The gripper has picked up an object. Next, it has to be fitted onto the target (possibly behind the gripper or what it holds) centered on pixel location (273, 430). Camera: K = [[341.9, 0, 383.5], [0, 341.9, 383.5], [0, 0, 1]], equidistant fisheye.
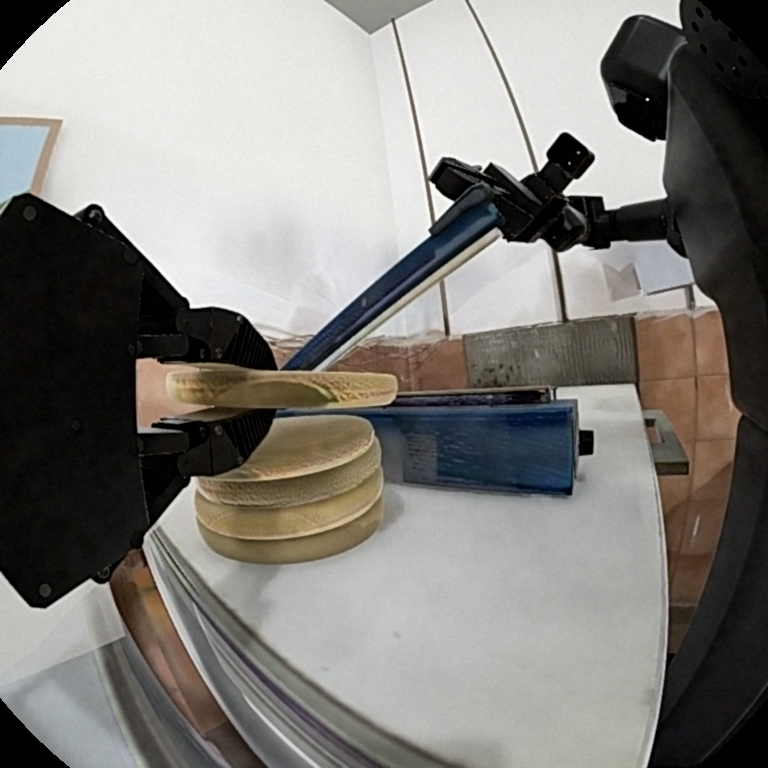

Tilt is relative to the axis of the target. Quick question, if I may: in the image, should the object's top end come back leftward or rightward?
It should come back 7.0° leftward.
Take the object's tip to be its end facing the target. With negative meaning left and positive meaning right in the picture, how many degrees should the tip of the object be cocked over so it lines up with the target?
7.0°
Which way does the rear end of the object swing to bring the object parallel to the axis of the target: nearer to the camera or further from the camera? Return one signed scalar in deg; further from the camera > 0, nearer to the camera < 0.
-0.1
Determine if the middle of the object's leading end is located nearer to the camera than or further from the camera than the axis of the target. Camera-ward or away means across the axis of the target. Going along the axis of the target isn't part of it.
Nearer
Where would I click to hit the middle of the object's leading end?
[278, 399]
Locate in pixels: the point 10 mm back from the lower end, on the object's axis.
[278, 383]
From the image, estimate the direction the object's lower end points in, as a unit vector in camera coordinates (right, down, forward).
[-0.02, 1.00, 0.01]
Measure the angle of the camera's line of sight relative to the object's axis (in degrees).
86.6 degrees
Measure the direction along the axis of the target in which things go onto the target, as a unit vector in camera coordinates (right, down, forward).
[0.10, 0.99, 0.05]
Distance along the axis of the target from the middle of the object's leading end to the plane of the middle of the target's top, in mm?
25 mm
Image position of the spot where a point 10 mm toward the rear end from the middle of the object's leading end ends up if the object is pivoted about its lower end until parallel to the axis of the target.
[276, 383]
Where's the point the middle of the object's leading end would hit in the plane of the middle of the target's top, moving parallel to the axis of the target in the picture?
[283, 436]
